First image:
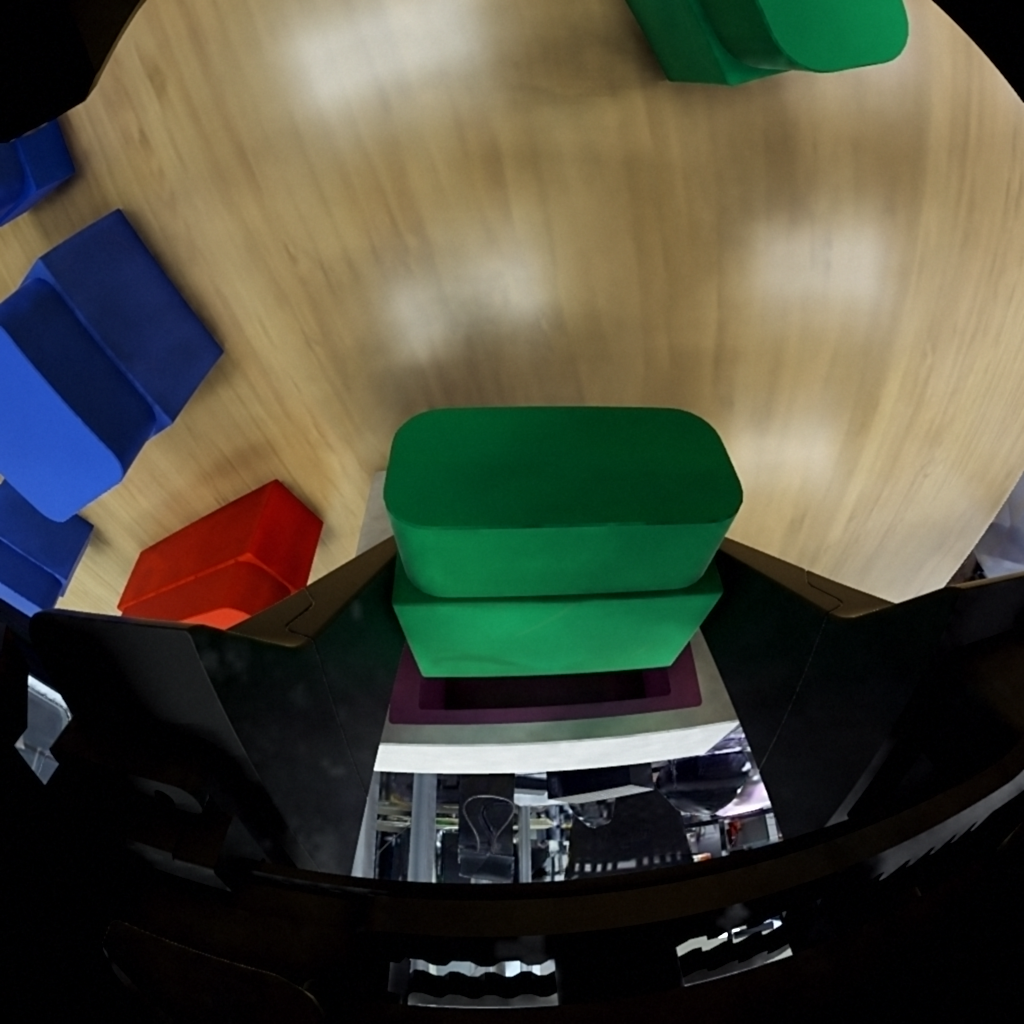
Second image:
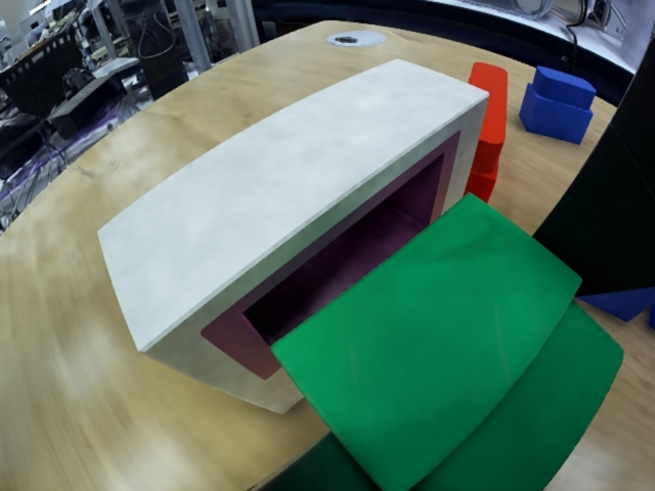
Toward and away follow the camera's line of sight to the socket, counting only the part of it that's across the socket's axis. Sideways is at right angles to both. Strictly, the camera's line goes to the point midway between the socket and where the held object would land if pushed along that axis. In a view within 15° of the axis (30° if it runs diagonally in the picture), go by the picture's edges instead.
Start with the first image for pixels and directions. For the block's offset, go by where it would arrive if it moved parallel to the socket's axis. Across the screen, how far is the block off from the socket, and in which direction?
1.3 mm to the right
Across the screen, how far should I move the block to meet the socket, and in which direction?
1.3 mm to the left
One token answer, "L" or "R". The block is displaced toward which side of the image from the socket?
R
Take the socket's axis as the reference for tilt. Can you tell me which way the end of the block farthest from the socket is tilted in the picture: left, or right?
Right
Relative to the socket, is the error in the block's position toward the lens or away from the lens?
Away from the lens
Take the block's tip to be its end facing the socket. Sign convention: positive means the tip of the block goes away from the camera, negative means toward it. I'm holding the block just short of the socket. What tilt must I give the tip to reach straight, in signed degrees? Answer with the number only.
-2
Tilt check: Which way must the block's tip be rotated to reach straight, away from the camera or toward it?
The tip must be rotated 2° toward the camera.
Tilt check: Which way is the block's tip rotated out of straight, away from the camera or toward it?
The tip is rotated 2° away from the camera.
